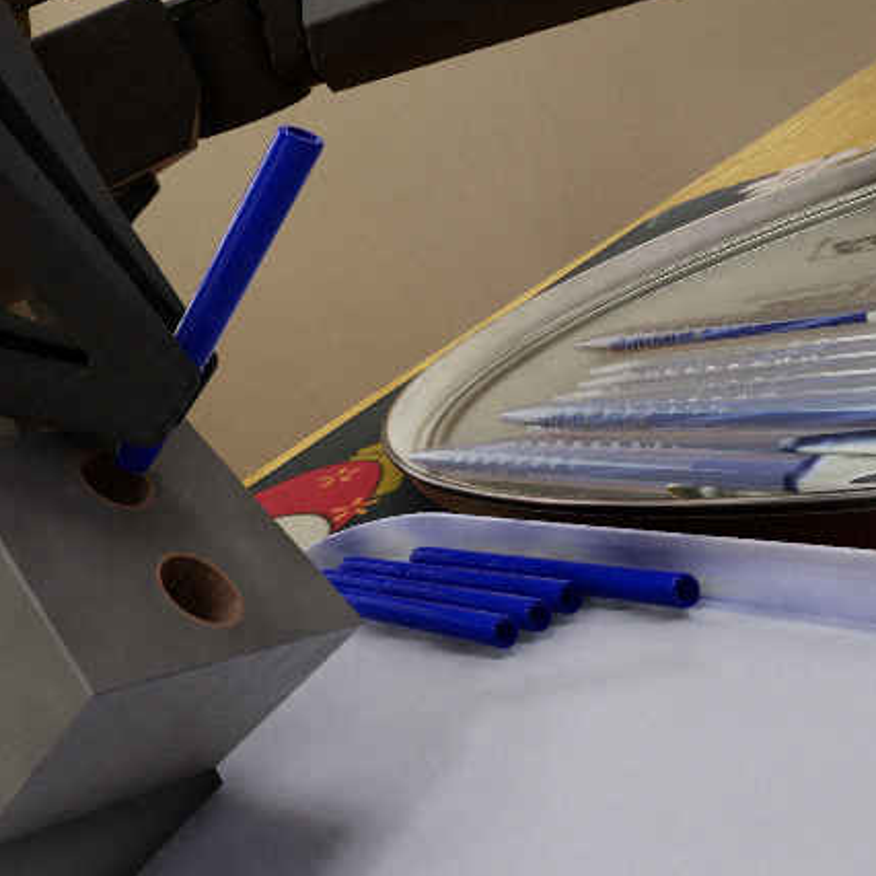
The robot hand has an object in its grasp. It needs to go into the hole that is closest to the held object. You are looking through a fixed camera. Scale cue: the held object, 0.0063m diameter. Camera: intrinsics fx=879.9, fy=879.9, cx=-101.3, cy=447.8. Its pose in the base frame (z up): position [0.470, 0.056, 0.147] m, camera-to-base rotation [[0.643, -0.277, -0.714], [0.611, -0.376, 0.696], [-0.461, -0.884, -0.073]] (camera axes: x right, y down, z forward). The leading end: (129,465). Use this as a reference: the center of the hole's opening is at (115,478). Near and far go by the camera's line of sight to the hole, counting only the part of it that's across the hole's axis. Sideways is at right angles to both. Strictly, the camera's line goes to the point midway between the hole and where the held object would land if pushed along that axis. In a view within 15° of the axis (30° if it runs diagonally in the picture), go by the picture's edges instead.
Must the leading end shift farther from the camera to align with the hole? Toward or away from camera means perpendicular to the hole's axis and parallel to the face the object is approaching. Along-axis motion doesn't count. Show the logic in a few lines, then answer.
Leading end at (129,465), hole at (115,478)
Gap along the axis ≈ 0.6 mm
Pushed straight in, it lands at (127,468)
Its miss has a component of 15.2 px farther from the camera
Scale that way ≈ 3.48 px/mm
Offset = 15.2 / 3.48 = 4.4 mm
=> No

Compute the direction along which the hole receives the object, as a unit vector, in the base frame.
[-0.83, 0.00, -0.55]

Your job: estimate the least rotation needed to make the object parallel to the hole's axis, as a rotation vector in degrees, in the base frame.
[0, 4, 0]

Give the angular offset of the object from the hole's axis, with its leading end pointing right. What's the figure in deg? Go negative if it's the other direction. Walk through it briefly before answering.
Leading end at (129,465)
50 mm back along its center line: (279,179)
If it were straight, that would be at (302,190)
The difference has a component of 26.1 px left
At about 7.95 px/mm, that's 26.1 / 7.95 = 3.3 mm
Its back end leans asin(3.3 / 50) = 4° that way, so its leading end points right
=> 4

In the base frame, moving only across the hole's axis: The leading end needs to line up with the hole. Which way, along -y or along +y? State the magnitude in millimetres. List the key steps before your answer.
Move right ≈ -0.9 mm, along [0.55, 0.15, -0.82]
Move farther from the camera ≈ -4.4 mm, along [-0.09, 0.99, 0.13]
y: -0.9 × 0.15 + -4.4 × 0.99 = -4.5 mm
=> -y, 4.5 mm

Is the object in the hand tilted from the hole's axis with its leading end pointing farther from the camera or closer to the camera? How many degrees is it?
Closer, 1 deg

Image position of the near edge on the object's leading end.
(124,473)

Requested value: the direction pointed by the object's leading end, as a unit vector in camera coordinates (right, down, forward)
[-0.23, 0.76, 0.61]

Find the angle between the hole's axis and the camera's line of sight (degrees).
55 deg

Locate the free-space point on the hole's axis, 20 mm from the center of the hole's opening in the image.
(174,383)
